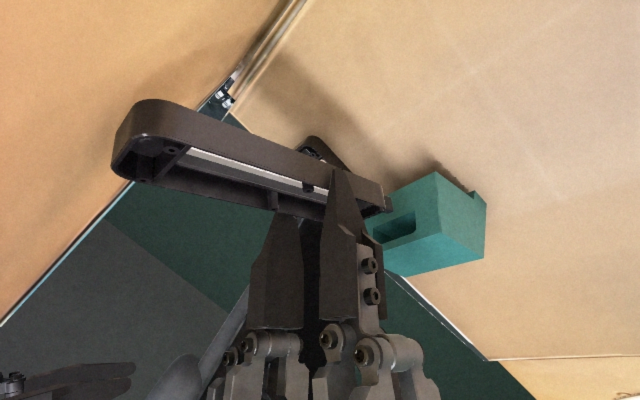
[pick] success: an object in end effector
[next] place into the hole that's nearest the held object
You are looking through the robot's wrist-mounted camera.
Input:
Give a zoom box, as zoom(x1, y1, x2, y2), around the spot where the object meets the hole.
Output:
zoom(180, 40, 500, 360)
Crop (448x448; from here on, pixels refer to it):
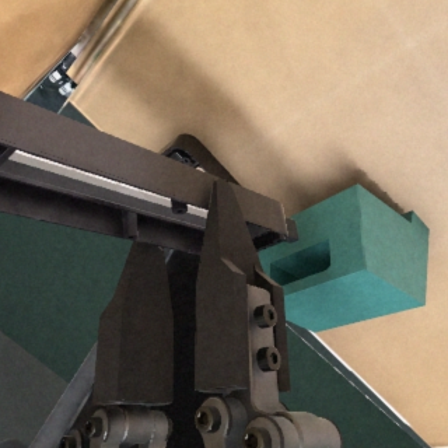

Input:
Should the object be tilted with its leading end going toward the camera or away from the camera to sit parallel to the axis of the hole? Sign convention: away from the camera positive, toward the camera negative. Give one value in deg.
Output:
-15

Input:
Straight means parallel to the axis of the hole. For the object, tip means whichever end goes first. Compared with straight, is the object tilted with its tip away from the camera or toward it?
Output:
It's tilted with its tip away from the camera.

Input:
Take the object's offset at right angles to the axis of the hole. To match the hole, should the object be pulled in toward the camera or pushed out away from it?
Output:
Pushed out

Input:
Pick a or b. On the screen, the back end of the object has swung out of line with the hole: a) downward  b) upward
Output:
a

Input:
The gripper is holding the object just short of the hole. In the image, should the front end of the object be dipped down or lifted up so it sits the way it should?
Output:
down

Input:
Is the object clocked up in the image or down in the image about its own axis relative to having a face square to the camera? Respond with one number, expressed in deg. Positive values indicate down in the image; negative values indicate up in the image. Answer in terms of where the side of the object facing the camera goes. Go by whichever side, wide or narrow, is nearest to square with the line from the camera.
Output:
-32

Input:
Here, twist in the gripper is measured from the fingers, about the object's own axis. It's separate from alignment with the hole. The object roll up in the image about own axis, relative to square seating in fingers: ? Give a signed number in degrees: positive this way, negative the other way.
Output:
1

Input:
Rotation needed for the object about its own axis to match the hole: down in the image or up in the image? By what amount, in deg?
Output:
1° down

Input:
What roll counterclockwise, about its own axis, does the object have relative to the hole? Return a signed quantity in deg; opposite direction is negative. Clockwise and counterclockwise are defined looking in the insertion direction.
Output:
1

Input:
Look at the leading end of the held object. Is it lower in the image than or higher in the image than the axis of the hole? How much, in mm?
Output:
3.8 mm higher
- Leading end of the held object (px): (272, 240)
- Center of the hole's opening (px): (298, 265)
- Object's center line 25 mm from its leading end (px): (229, 227)
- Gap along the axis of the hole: 20.9 mm
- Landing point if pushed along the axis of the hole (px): (307, 260)
